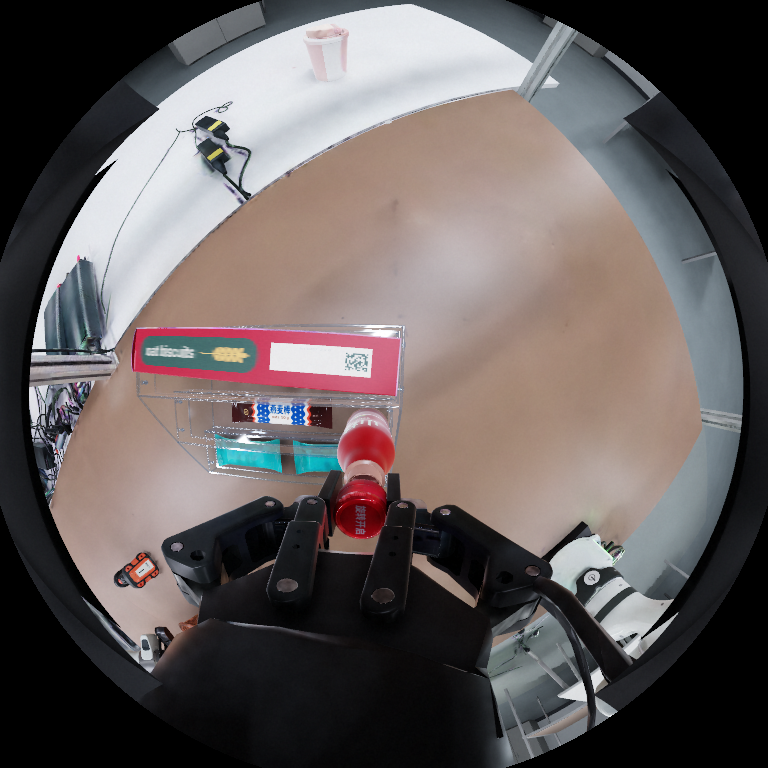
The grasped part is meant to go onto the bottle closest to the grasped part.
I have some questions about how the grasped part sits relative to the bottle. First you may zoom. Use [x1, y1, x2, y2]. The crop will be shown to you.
[290, 440, 410, 560]
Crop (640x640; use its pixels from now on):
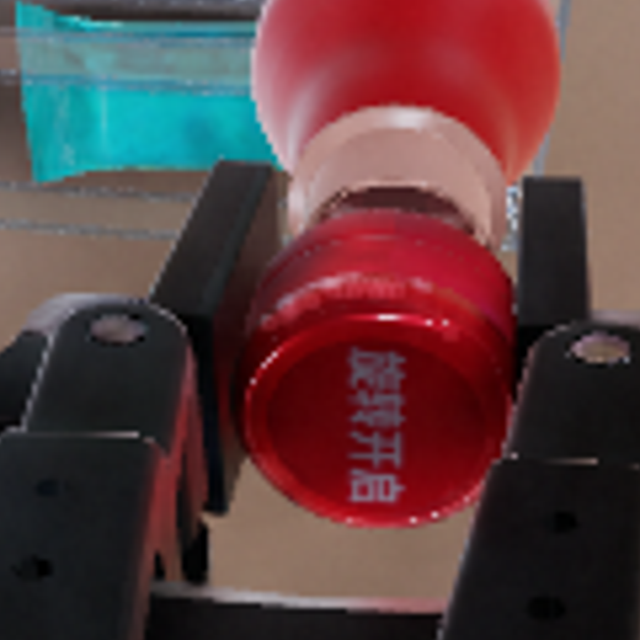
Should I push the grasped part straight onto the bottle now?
No. Swing the grasped part's back end 2.8° towards the camera, pivoting on its leading end. Shift the grasped part 4 mm away from the camera. Then slide it straight on.
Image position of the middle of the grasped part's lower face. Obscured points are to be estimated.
(388, 325)
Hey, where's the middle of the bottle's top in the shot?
(394, 267)
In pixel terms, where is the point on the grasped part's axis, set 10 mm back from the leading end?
(382, 376)
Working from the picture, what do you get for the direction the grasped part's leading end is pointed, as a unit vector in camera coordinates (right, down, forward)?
[-0.01, -0.12, 0.99]
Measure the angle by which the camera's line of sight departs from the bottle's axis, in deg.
26.0
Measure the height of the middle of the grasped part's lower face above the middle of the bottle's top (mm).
23
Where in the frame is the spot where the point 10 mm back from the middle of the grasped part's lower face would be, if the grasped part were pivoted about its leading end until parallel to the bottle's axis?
(385, 372)
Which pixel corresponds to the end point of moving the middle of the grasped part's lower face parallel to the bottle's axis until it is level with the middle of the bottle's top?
(395, 234)
